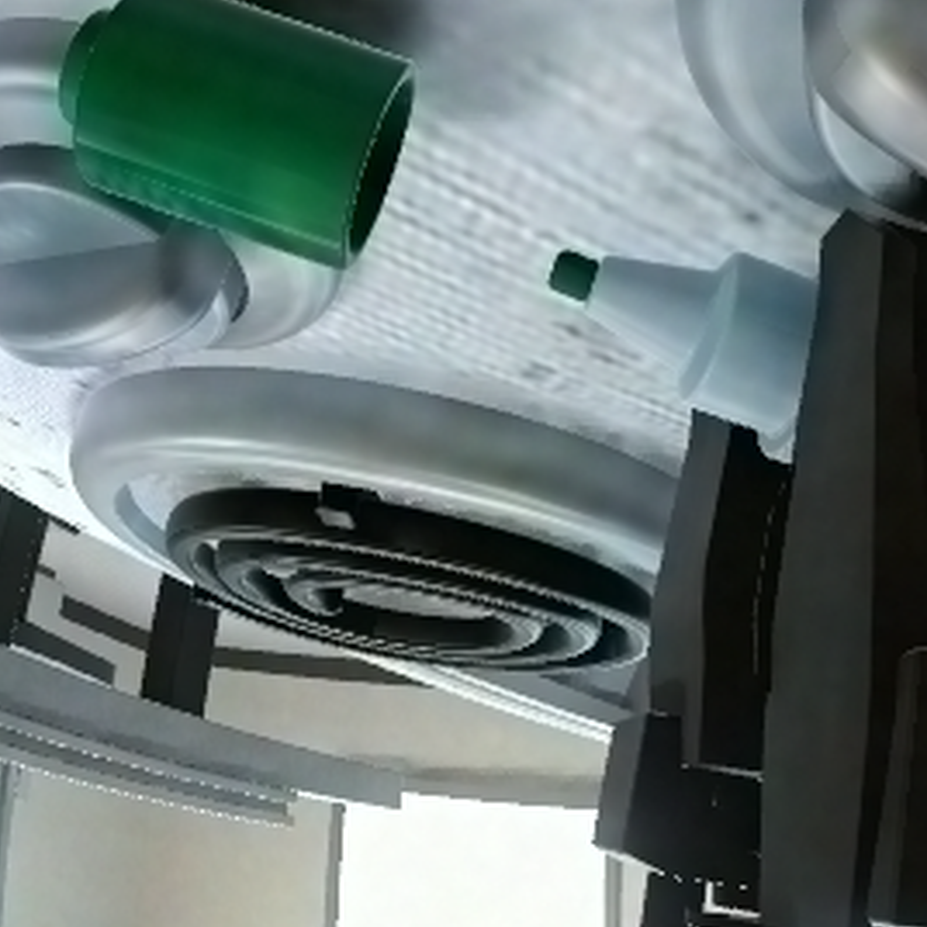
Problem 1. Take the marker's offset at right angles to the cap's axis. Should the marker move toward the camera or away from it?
toward
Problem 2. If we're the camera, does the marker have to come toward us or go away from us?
toward us
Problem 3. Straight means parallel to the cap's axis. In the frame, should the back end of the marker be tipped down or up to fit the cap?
up
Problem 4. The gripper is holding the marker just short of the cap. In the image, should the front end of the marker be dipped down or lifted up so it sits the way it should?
down
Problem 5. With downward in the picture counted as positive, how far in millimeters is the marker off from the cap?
+3.3 mm
